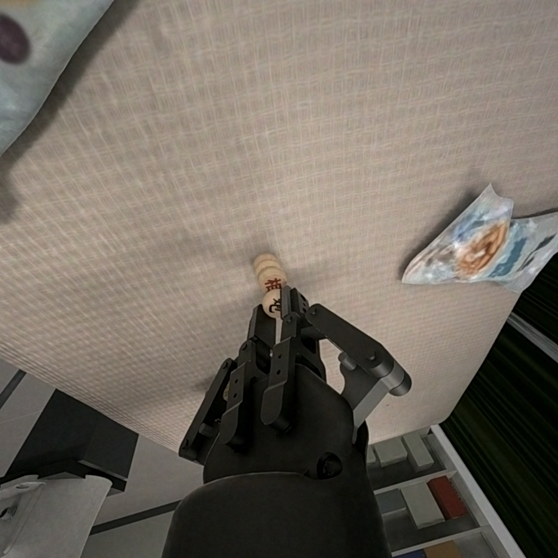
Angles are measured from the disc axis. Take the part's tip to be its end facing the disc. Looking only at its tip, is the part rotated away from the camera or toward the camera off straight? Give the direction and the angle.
Away from the camera, 12°
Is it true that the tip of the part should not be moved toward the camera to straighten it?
No
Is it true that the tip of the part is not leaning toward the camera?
Yes
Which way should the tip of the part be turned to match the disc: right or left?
Left
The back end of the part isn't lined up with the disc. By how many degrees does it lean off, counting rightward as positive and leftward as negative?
-12°
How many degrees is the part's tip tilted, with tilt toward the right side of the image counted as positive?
12°
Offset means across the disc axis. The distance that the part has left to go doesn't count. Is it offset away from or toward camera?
Away
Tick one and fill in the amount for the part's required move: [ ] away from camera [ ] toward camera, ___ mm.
Toward camera, 11.8 mm
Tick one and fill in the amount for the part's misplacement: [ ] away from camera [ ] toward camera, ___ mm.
Away from camera, 11.8 mm
